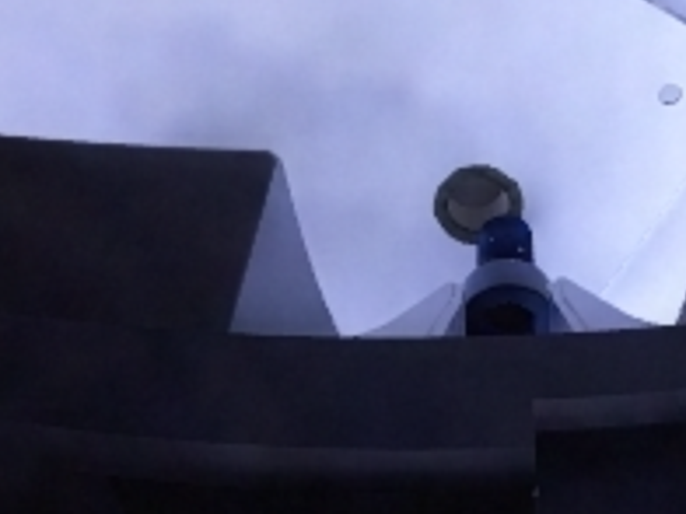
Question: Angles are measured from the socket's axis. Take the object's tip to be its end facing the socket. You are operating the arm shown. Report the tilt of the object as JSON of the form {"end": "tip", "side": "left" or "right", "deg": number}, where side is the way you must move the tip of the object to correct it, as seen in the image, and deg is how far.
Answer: {"end": "tip", "side": "left", "deg": 3.5}
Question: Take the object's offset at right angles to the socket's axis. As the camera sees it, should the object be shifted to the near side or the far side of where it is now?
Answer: the near side
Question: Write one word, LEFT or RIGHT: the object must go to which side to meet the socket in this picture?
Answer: LEFT
